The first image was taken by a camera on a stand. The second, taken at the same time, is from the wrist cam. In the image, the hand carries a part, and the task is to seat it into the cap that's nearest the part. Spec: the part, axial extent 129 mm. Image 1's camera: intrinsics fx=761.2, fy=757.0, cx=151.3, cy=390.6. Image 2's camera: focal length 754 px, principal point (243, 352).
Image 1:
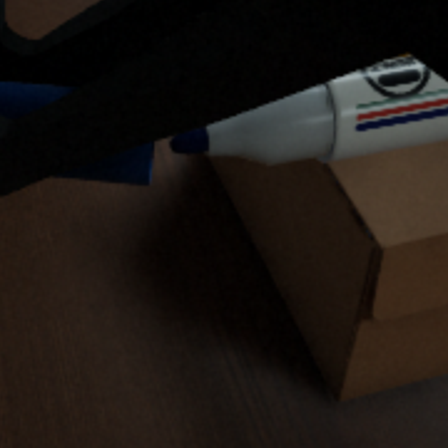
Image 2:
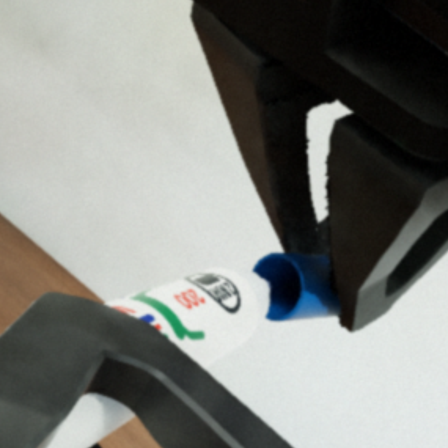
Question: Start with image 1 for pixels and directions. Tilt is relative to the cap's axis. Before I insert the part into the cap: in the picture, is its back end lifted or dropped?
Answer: Lifted
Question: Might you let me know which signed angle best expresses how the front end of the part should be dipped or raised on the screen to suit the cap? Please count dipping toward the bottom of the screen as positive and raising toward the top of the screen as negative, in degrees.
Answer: -15°
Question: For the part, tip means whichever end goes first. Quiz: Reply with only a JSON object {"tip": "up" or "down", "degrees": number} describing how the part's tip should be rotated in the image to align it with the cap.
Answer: {"tip": "up", "degrees": 15}
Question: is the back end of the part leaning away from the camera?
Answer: yes
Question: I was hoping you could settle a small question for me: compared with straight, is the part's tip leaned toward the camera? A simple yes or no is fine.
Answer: Yes
